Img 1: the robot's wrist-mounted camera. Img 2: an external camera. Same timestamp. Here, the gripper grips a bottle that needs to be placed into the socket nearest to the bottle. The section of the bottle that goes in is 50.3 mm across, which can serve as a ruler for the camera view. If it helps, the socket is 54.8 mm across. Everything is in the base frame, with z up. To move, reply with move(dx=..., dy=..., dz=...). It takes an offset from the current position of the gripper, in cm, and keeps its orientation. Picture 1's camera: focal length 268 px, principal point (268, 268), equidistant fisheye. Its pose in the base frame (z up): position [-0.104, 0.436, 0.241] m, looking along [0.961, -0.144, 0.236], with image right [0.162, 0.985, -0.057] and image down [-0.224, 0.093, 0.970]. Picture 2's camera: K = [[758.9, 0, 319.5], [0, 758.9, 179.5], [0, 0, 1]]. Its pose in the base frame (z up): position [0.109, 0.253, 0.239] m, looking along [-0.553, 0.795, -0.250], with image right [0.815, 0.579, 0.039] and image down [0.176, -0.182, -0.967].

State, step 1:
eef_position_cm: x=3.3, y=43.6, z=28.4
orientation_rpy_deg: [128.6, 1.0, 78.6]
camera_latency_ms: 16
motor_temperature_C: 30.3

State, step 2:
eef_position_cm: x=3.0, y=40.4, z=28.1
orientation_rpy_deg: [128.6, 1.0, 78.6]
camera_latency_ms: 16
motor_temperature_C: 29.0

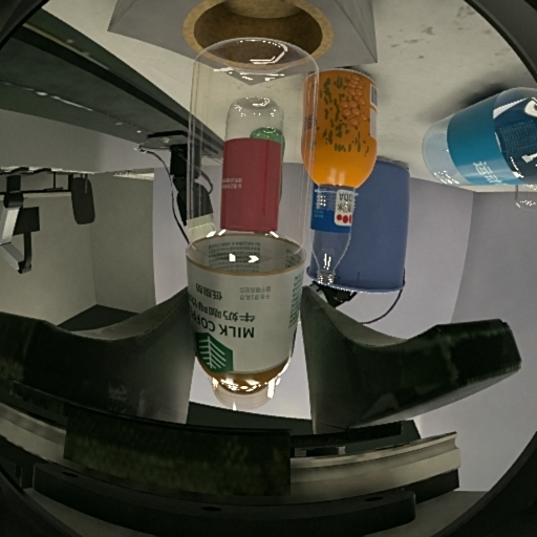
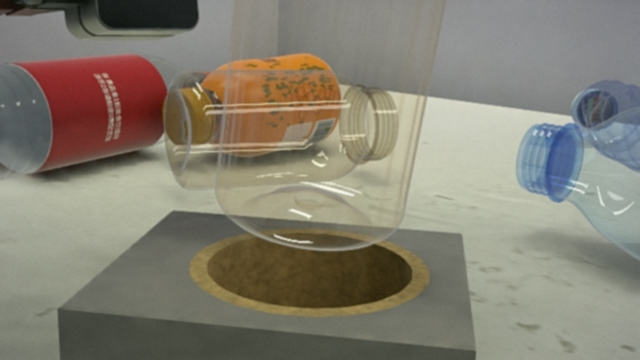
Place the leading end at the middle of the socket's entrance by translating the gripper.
move(dx=0.2, dy=-0.1, dz=-1.3)
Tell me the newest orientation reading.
[128.6, 1.0, 78.6]
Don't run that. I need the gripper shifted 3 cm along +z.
move(dx=0.0, dy=0.0, dz=3.0)
